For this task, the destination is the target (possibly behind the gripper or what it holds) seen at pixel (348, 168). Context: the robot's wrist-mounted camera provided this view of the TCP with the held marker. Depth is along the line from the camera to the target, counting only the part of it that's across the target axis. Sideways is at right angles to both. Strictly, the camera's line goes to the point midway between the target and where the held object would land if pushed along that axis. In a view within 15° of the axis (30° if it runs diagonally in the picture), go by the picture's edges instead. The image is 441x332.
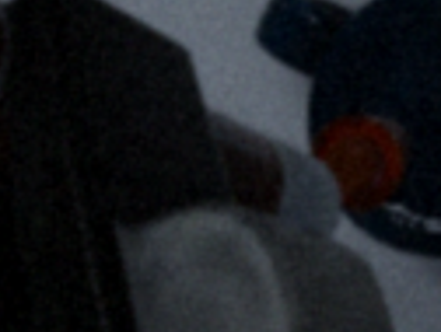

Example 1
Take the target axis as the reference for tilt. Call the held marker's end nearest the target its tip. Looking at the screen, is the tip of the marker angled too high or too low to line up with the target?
Too low

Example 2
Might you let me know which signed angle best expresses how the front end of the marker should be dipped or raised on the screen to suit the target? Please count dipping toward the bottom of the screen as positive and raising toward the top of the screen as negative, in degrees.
-24°

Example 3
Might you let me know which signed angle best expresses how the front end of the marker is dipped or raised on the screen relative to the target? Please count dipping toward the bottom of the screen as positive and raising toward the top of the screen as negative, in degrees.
+24°

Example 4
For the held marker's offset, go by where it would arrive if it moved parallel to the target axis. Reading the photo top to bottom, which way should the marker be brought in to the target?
Toward the top

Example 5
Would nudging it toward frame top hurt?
No

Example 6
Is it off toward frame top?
No

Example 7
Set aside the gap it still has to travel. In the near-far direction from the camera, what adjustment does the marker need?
Move it nearer the camera.
